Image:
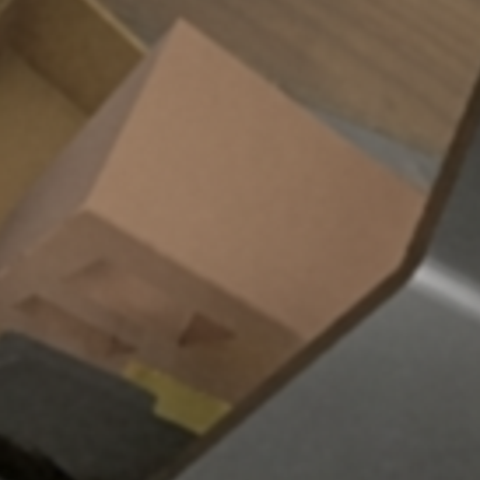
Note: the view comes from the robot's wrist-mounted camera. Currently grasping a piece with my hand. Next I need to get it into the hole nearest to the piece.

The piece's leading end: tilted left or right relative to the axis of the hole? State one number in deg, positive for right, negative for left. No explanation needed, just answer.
0

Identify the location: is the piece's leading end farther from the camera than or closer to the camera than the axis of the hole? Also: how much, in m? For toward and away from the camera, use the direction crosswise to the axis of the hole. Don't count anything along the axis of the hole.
Hard to tell from this view: probably between 0.0120 m closer and 0.0010 m farther. I'd look again from closer, or from another side.

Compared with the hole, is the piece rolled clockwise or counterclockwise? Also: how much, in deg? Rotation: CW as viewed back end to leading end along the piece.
counterclockwise, 11 deg

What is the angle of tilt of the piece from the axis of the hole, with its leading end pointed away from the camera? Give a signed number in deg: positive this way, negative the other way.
-11

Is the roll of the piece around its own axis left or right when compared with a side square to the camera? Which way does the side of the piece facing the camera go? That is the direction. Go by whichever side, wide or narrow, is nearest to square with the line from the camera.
right

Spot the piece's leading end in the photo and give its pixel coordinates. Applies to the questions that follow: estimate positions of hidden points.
(199, 392)

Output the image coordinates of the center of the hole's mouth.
(145, 307)

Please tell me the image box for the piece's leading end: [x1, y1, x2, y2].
[129, 359, 281, 430]

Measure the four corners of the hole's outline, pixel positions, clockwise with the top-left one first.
(59, 280), (102, 257), (241, 337), (178, 346)

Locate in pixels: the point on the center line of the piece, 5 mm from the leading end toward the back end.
(189, 414)

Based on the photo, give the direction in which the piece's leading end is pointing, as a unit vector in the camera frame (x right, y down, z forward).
[0.42, -0.91, 0.03]

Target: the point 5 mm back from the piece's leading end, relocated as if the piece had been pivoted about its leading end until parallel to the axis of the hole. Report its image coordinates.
(190, 414)

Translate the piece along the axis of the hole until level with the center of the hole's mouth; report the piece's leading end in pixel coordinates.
(223, 336)

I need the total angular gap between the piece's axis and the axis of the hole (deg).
11 deg
